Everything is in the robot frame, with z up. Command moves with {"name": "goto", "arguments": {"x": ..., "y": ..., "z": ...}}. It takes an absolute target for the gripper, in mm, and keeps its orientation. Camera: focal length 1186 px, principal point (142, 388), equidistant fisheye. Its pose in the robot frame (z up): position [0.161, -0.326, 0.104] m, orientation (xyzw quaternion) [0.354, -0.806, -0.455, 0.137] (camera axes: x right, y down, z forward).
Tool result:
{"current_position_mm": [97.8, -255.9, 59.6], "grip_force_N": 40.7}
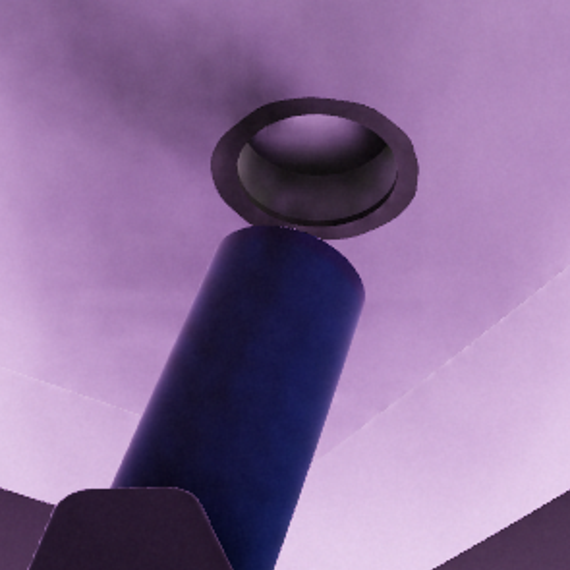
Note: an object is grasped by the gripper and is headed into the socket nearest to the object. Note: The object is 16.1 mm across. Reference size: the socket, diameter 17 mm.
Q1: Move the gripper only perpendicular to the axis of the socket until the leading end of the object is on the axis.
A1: {"name": "goto", "arguments": {"x": 98.0, "y": -259.6, "z": 59.6}}
